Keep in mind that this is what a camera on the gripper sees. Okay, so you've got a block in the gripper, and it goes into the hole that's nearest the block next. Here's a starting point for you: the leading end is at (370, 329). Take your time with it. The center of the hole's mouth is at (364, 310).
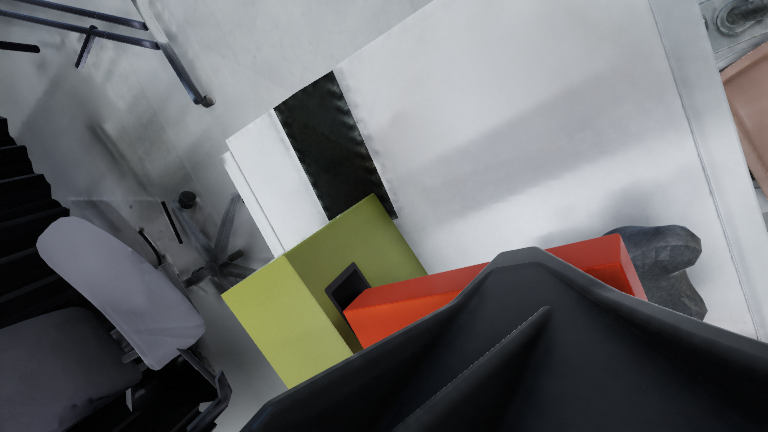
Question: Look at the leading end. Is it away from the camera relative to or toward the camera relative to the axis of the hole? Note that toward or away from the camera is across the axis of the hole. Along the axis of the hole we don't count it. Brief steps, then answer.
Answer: Leading end at (370, 329), hole at (364, 310)
Gap along the axis ≈ 8.5 mm
Pushed straight in, it lands at (355, 334)
Its miss has a component of 16.2 px toward the camera
Scale that way ≈ 1.64 px/mm
Offset = 16.2 / 1.64 = 9.9 mm
Answer: toward

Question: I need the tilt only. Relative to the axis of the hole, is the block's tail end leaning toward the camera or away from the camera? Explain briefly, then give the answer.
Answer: If it were straight, the block would be seen about 48° from end-on
It's seen about 45° from end-on
Its tail end leans 48 - 45 = 3° toward the camera, so its leading end points away from the camera
Answer: toward

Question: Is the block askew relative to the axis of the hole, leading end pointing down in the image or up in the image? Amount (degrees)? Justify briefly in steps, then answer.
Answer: Leading end at (370, 329)
50 mm back along its center line: (484, 315)
If it were straight, that would be at (480, 289)
The difference has a component of 25.5 px down in the image
At about 3.36 px/mm, that's 25.5 / 3.36 = 7.6 mm
Its tail end leans asin(7.6 / 50) = 9° that way, so its leading end points up in the image
Answer: up, 9°

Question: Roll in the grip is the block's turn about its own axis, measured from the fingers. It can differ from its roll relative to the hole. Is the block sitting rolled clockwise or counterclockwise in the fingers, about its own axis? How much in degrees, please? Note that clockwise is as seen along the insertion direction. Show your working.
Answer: Across its leading end, its midline runs from (353, 299) to (386, 357)
Square in the fingers, that would run from (351, 301) to (387, 355)
So it's rolled about 6° clockwise
Answer: clockwise, 6°

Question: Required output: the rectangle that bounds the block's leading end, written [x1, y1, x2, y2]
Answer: [341, 288, 395, 371]

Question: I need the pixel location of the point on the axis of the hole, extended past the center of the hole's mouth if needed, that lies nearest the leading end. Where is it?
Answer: (378, 305)

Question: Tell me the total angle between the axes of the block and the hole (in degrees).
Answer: 10°
